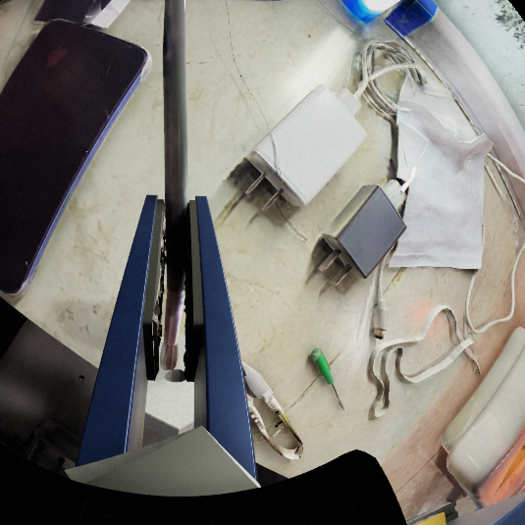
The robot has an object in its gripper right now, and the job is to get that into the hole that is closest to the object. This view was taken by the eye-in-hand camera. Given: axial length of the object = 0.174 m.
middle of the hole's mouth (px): (176, 375)
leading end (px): (167, 369)
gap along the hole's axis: 4.8 mm
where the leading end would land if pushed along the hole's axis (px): (167, 374)
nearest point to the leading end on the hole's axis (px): (176, 370)
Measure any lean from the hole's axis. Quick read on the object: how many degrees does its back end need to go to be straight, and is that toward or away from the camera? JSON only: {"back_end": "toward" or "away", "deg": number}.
{"back_end": "toward", "deg": 10.3}
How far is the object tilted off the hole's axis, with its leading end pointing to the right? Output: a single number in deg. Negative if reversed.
-0.6
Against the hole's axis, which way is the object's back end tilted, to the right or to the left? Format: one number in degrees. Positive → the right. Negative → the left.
0.6
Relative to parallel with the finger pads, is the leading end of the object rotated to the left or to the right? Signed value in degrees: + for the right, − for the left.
-0.8
